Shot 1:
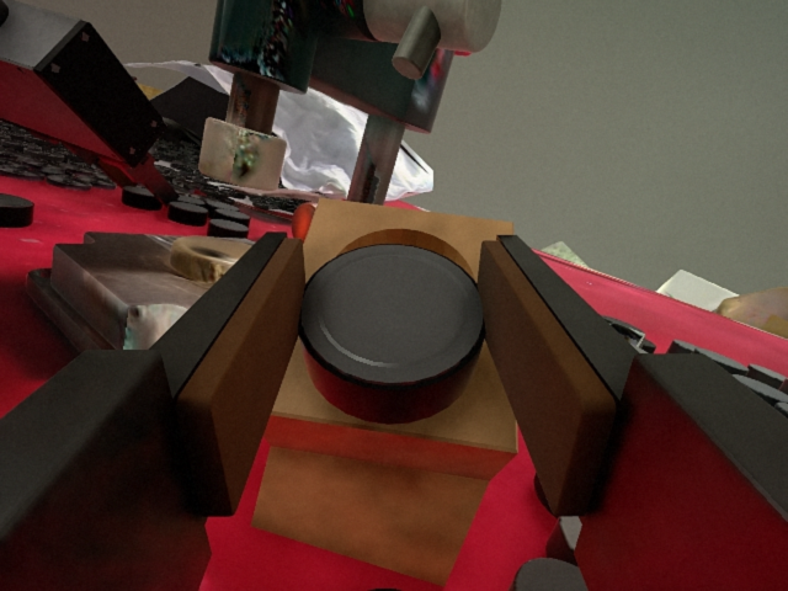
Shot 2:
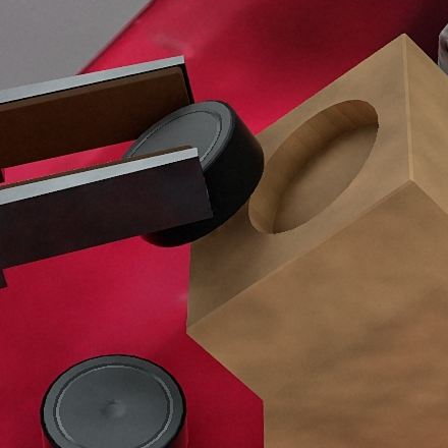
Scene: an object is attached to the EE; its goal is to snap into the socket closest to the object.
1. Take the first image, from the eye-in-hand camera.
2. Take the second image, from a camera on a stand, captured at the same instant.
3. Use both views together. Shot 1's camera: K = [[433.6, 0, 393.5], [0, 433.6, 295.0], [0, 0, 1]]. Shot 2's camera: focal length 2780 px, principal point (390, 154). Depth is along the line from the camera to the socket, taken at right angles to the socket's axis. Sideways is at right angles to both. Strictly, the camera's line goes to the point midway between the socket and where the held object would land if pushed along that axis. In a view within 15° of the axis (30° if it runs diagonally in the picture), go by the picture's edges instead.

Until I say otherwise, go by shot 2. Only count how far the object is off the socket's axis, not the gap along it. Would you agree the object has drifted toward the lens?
No
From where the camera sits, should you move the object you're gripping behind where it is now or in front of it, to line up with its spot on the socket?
In front
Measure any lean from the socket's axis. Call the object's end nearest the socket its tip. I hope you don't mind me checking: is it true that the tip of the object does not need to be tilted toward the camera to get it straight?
No
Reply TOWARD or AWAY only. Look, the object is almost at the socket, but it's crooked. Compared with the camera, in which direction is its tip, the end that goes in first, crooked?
AWAY
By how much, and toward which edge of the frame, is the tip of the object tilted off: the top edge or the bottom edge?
8° toward the bottom edge
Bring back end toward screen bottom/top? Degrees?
Toward screen bottom, 8°
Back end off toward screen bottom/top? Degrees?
Toward screen top, 8°
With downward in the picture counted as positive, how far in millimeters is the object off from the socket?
+22 mm
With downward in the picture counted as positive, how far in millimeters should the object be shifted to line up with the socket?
-22 mm
